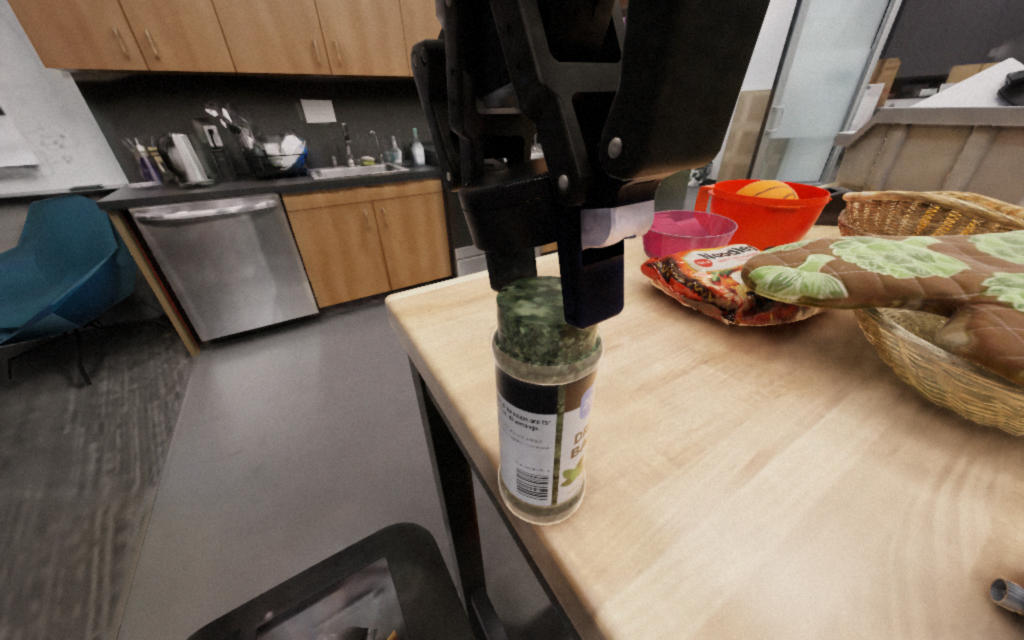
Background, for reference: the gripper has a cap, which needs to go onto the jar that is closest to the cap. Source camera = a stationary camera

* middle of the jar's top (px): (547, 297)
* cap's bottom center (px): (539, 225)
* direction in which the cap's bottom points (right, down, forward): [0.26, 0.85, 0.46]
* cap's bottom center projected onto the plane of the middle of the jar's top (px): (538, 294)
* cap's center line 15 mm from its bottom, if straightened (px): (540, 181)
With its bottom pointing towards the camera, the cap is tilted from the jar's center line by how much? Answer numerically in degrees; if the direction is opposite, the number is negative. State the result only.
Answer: 1
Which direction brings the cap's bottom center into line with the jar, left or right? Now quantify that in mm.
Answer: right, 3.9 mm
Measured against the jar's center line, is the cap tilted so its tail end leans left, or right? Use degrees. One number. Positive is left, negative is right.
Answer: 14
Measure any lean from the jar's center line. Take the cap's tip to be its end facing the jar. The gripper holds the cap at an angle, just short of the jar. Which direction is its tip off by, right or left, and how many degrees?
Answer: Right, 14 degrees
